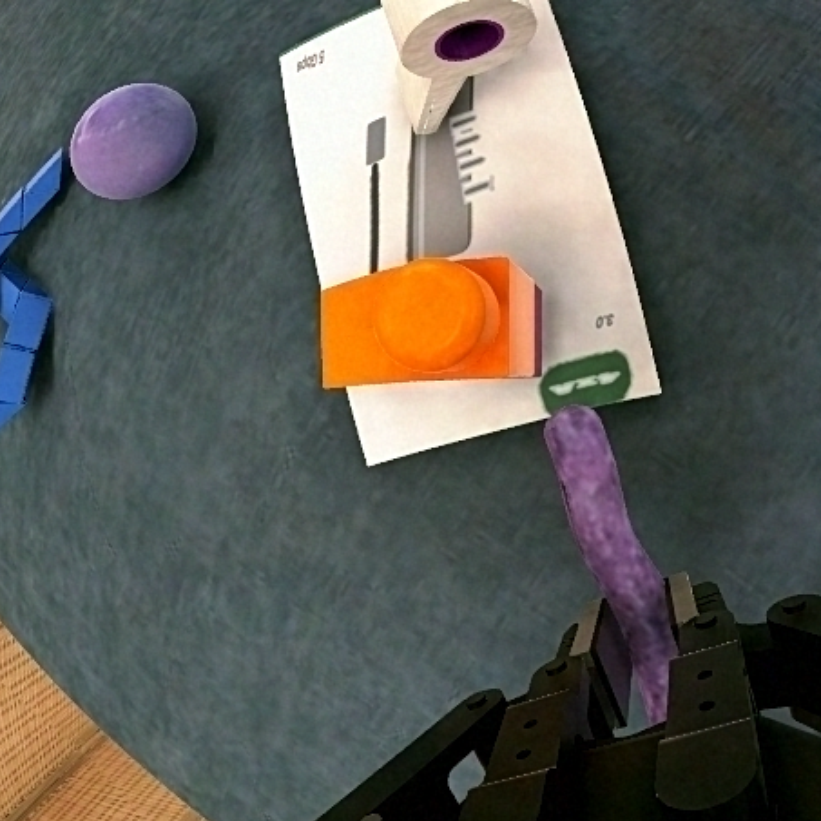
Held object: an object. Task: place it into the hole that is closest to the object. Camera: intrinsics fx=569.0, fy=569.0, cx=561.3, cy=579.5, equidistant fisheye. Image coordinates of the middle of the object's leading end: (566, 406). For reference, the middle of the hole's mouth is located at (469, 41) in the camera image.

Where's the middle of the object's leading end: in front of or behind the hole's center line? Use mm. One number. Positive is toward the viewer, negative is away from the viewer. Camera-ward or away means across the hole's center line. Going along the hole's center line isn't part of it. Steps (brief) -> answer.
Leading end at (566, 406), hole at (469, 41)
Gap along the axis ≈ 114.9 mm
Pushed straight in, it lands at (440, 41)
Its miss has a component of 9.4 px toward the viewer
Scale that way ≈ 1.89 px/mm
Offset = 9.4 / 1.89 = 5.0 mm
So: 5.0

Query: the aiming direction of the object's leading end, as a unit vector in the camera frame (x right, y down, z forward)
[-0.30, -0.90, -0.31]

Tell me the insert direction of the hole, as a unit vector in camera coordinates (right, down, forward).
[-0.30, -0.91, -0.29]

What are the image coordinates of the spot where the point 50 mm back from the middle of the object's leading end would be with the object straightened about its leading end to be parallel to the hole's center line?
(622, 587)
